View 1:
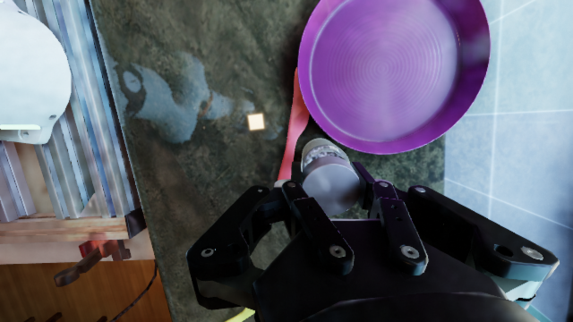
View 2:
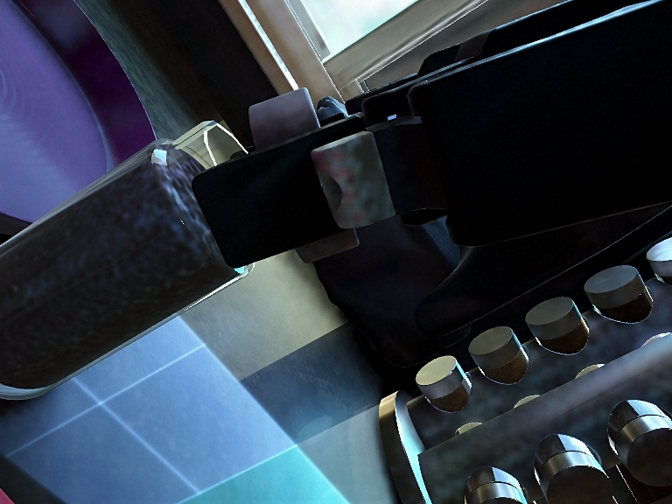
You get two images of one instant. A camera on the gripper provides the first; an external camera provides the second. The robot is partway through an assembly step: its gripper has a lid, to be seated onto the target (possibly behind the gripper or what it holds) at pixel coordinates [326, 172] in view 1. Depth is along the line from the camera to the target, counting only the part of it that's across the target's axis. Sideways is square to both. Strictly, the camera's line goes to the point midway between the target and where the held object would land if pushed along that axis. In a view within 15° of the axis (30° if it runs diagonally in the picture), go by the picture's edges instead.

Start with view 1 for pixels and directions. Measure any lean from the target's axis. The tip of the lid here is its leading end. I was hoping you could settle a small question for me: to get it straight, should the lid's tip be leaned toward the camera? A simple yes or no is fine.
No
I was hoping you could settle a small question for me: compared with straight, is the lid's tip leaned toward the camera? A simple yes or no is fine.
Yes
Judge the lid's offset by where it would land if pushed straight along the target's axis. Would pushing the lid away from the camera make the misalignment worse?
Yes
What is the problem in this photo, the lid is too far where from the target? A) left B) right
A
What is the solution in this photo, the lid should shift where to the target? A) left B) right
B
